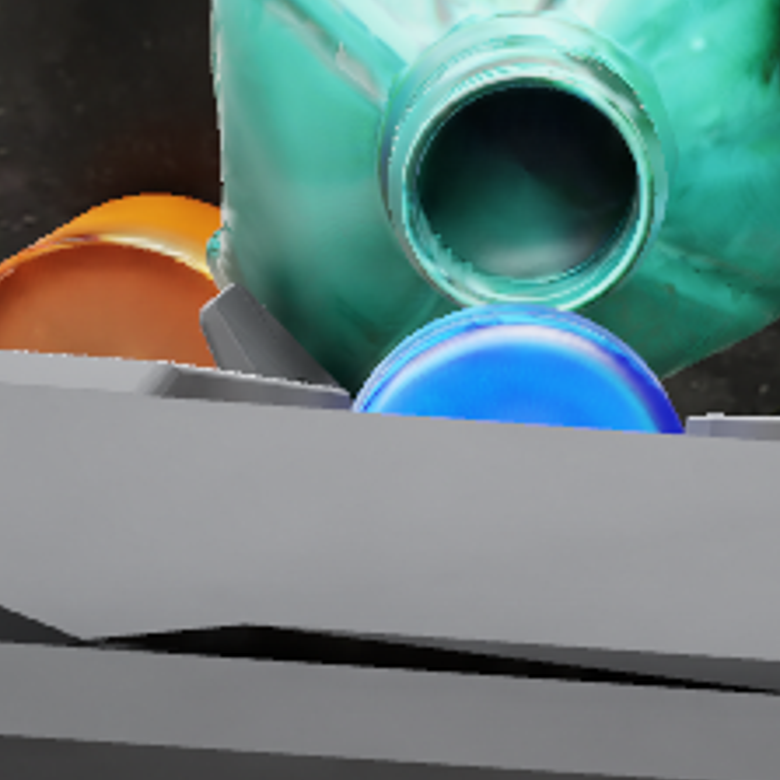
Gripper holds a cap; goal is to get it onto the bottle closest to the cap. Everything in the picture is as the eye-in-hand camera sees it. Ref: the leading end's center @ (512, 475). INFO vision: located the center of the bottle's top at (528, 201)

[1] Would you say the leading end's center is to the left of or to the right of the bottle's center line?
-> left
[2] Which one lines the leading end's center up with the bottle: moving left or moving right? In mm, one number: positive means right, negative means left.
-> 2.8
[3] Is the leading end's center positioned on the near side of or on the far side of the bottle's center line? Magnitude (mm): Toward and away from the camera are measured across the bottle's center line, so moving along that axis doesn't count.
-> 24.4 mm to the far side
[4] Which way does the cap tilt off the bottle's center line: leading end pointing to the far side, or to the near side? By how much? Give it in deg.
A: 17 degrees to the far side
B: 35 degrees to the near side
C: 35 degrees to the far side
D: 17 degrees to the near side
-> A
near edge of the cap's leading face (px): (503, 304)
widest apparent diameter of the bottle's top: 258 px
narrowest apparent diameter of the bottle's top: 250 px
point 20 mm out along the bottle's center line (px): (532, 249)
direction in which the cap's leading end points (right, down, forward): [-0.03, -0.05, 1.00]
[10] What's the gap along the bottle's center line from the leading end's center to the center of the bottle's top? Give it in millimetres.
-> Unclear from nearly end-on: roughly 12 to 29 mm. A look from the side would help.
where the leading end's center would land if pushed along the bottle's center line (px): (511, 418)
